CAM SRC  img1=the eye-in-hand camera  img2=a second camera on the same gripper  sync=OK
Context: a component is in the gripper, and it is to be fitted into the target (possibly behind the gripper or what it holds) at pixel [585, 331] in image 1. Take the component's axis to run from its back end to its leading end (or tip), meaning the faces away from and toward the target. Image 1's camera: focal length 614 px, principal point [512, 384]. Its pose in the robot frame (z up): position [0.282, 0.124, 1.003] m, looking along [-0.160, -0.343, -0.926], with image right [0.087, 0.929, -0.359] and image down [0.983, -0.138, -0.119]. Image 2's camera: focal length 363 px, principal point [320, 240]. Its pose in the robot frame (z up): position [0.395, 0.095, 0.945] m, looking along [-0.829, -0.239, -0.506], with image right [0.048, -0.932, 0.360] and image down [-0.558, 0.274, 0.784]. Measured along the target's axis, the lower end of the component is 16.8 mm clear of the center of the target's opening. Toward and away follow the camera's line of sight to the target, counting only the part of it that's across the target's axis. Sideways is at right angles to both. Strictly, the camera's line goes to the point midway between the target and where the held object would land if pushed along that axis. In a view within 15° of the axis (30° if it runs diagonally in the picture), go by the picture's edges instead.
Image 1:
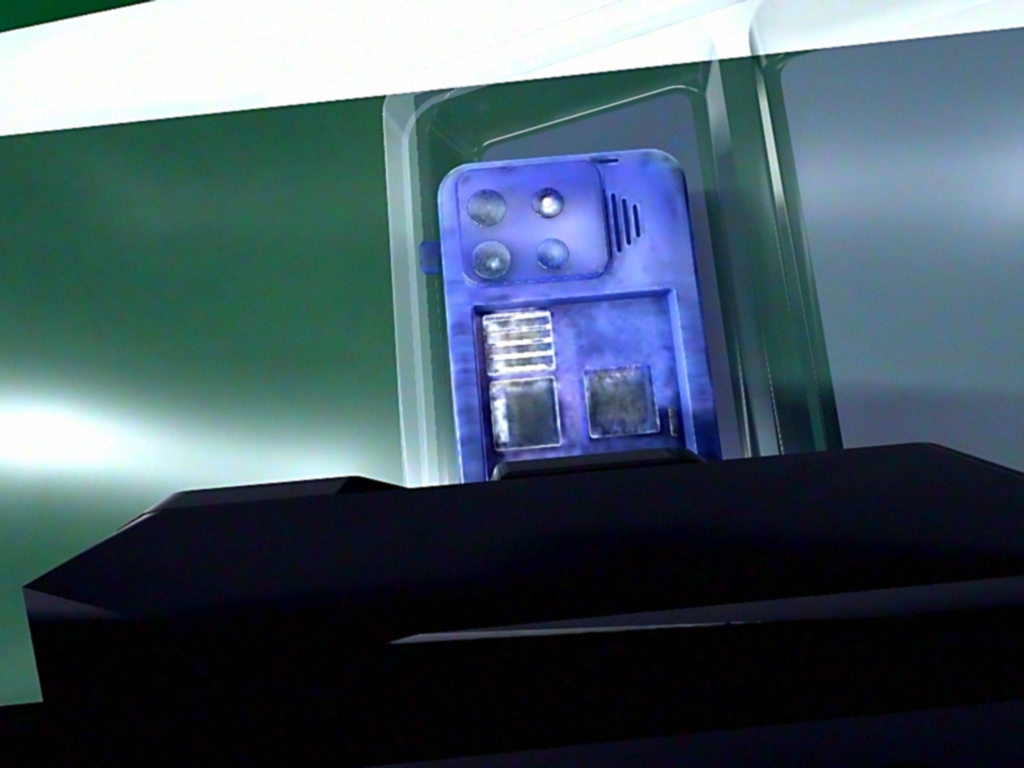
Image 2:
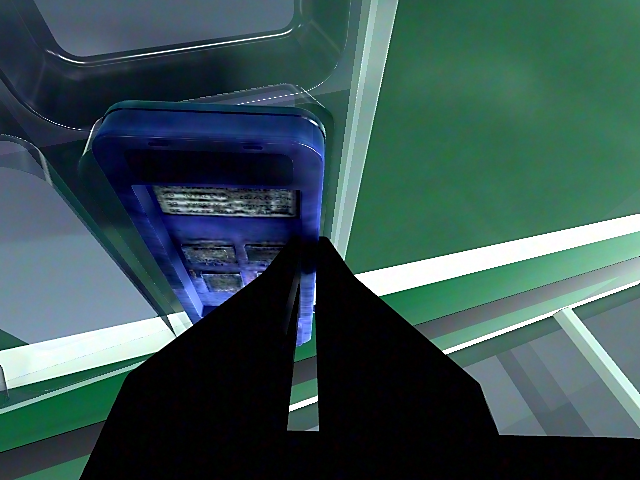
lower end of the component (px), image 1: [571, 452]
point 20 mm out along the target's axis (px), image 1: [563, 313]
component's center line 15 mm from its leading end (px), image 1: [578, 451]
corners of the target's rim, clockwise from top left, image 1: [423, 99], [710, 2], [813, 658], [462, 653]
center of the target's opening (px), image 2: [244, 258]
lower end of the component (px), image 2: [251, 250]
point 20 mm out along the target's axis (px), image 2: [255, 294]
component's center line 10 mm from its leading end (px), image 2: [248, 273]
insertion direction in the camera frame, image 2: [-0.36, -0.78, 0.51]
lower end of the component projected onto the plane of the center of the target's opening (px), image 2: [240, 217]
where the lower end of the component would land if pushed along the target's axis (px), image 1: [589, 453]
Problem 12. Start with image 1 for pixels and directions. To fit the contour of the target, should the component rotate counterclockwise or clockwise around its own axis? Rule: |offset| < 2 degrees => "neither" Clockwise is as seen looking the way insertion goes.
neither
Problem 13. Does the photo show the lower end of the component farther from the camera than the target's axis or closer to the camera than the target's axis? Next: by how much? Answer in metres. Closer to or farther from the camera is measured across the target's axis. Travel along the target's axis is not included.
closer, 0.0139 m
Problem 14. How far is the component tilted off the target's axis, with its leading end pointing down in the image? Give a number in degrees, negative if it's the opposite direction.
+9
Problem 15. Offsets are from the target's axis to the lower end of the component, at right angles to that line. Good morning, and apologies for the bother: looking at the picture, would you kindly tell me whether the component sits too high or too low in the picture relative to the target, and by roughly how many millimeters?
Too low, by 28.2 mm
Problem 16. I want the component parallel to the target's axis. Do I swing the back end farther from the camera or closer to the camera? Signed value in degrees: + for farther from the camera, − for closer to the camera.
+19
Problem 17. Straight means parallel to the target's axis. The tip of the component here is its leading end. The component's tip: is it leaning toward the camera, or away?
away
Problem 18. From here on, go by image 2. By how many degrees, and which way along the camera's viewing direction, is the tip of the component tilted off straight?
3° away from the camera
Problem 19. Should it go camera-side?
No.
